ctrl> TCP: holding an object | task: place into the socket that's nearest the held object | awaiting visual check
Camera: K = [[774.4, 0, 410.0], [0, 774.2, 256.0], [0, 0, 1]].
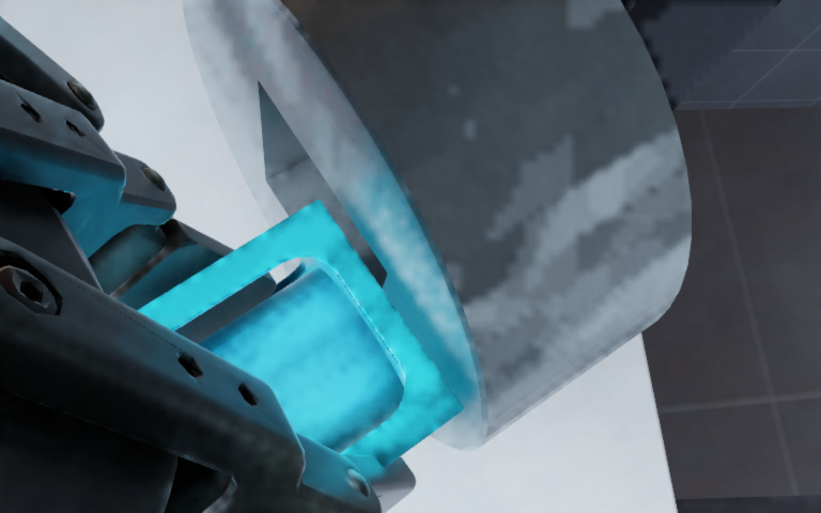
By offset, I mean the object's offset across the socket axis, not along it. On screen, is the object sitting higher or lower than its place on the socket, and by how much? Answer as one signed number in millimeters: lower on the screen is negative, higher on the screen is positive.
-25.6 mm
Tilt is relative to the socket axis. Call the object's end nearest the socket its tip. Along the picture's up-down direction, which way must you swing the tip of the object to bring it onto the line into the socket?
Downward
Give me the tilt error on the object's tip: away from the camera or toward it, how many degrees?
Toward the camera, 4°
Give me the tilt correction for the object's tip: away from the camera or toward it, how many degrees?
Away from the camera, 4°
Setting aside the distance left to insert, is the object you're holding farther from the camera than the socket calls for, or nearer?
Nearer
